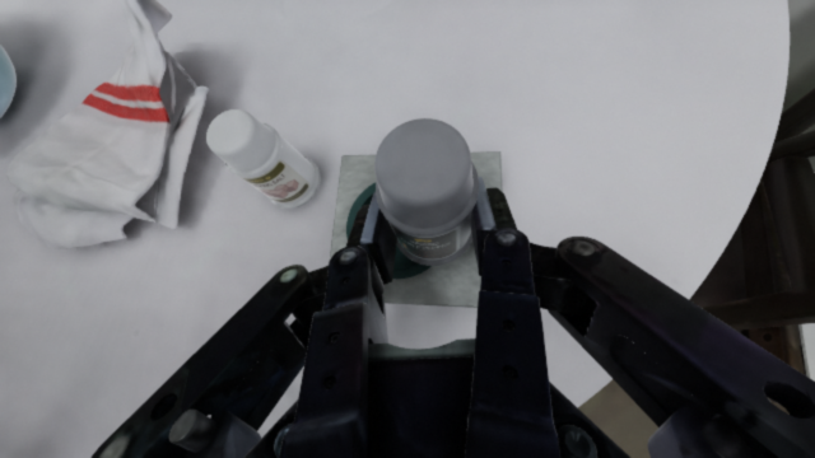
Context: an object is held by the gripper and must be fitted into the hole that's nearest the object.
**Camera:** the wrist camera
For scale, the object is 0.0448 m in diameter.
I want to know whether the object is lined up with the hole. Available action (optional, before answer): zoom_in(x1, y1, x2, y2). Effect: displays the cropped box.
zoom_in(260, 40, 580, 360)
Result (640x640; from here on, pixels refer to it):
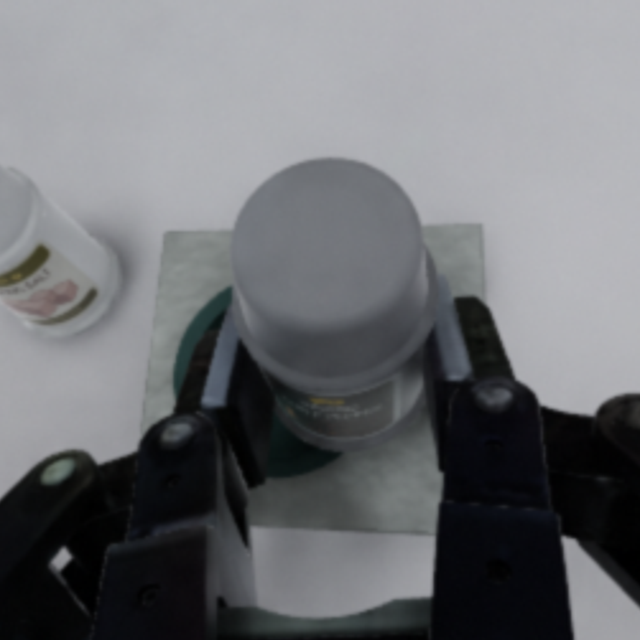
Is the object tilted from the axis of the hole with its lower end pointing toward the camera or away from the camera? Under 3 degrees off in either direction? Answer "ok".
ok
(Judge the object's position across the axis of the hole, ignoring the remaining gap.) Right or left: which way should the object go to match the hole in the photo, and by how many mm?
Left, 18.1 mm
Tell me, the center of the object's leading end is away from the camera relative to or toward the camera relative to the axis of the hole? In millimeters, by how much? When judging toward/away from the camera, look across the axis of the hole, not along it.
Toward, 7.5 mm
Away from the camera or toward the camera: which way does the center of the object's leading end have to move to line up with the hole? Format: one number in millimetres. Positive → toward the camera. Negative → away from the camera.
-7.5
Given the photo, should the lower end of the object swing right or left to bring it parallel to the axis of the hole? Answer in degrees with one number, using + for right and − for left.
0
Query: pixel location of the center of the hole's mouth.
[275, 370]
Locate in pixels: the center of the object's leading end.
[346, 369]
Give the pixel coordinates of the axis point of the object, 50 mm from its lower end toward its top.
[333, 288]
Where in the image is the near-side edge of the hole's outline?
[305, 452]
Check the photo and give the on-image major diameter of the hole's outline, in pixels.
175 px
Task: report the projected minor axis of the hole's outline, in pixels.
165 px
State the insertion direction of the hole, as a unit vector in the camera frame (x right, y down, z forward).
[0.13, 0.26, 0.96]
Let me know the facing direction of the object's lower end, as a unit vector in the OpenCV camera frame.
[0.14, 0.28, 0.95]
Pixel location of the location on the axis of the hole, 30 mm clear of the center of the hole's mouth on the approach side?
[254, 333]
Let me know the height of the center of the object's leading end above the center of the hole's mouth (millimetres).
2.3 mm
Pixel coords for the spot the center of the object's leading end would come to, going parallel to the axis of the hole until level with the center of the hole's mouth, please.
[347, 371]
